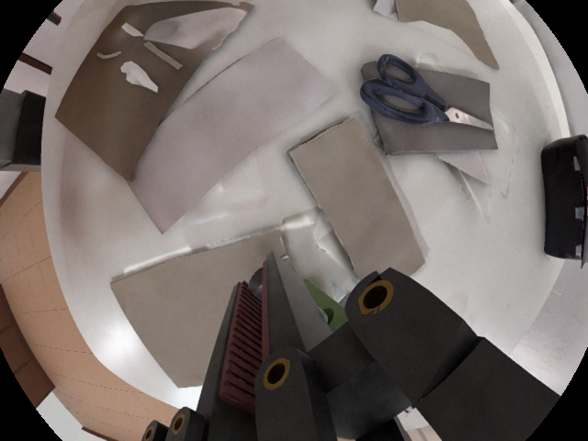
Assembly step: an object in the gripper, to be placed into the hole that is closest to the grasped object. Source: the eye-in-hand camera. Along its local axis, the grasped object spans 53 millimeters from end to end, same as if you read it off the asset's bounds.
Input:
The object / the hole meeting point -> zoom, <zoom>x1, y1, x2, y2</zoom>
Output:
<zoom>280, 270, 380, 370</zoom>
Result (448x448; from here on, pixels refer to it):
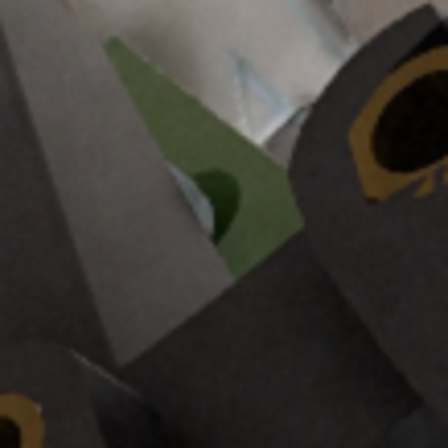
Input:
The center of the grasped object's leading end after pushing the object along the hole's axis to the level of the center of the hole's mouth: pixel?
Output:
x=182, y=245
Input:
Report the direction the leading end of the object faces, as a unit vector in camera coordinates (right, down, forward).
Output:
[0.62, 0.66, 0.42]
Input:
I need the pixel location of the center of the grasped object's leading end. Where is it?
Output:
x=173, y=236
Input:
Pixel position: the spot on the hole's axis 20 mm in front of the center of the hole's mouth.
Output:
x=94, y=137
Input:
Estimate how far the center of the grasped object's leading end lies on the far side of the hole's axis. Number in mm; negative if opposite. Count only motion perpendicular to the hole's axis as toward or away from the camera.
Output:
-5
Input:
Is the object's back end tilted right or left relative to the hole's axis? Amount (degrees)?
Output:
8° left
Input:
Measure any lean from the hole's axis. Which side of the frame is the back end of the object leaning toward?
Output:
Left
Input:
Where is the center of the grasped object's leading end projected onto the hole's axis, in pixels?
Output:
x=168, y=217
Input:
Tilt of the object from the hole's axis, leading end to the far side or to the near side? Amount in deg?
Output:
15° to the far side
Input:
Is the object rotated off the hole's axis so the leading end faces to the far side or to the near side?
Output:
far side
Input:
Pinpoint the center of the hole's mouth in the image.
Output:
x=177, y=226
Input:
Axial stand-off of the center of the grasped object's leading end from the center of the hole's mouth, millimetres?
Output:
2 mm
